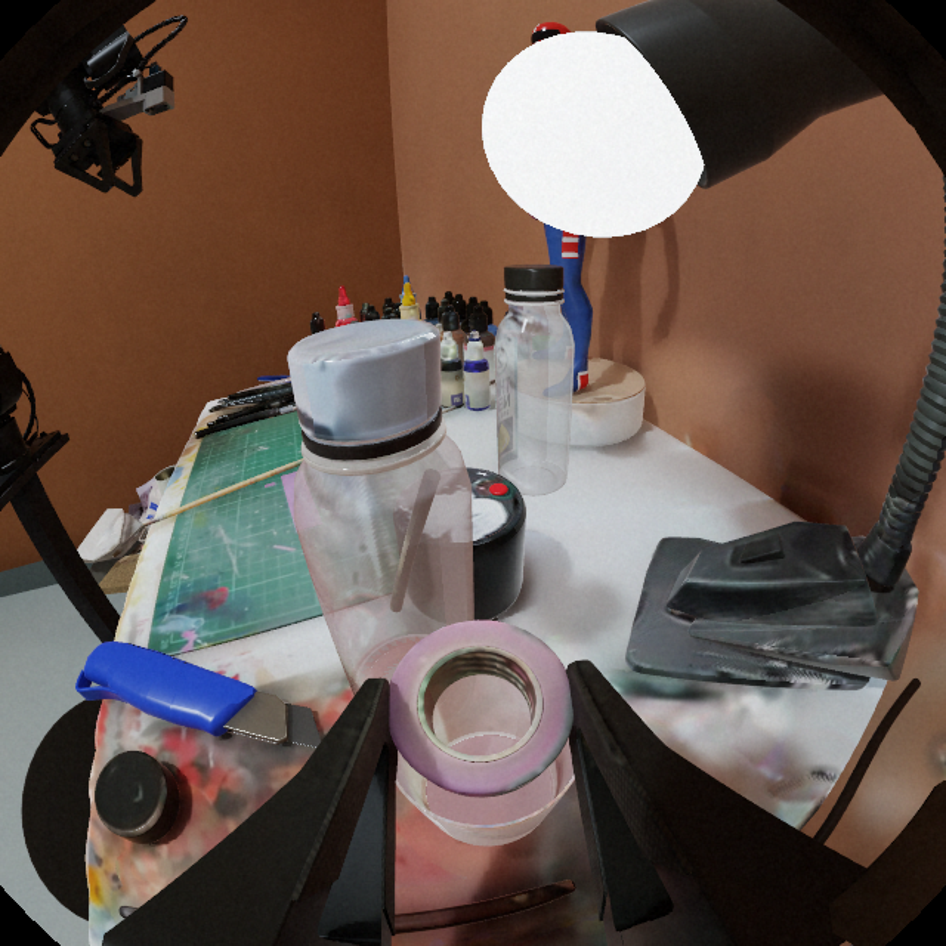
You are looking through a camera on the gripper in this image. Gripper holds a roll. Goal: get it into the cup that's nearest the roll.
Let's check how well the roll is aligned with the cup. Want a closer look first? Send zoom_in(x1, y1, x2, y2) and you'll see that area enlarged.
zoom_in(350, 616, 680, 946)
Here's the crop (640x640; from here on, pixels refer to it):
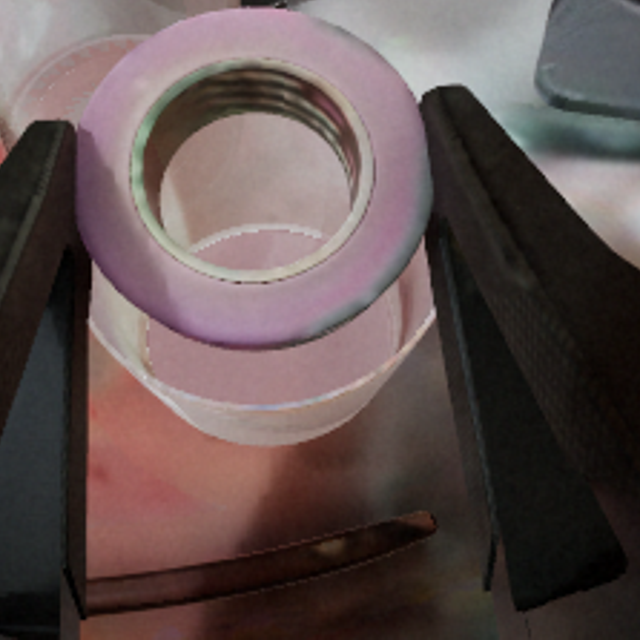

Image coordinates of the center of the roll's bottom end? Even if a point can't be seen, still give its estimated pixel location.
(254,198)

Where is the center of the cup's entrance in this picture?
(259,226)

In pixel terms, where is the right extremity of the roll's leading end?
(413,181)

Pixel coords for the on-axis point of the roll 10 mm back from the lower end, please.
(253,180)

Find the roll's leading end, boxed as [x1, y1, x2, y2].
[95, 57, 414, 350]

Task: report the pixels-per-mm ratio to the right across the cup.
7.3

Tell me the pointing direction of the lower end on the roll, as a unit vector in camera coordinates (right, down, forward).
[0.04, 0.71, 0.70]

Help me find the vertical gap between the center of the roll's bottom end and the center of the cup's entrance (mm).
6.9

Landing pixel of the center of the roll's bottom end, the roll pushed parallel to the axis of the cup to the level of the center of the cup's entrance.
(256,219)

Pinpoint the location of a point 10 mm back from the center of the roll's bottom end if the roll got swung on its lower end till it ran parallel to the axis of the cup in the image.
(251,164)

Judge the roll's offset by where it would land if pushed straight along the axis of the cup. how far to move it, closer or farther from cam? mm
closer, 1.2 mm

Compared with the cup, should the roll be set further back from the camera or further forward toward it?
Further forward

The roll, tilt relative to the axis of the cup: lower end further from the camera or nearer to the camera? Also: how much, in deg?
13 degrees further

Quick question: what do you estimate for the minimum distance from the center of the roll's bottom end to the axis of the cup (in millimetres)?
1.3
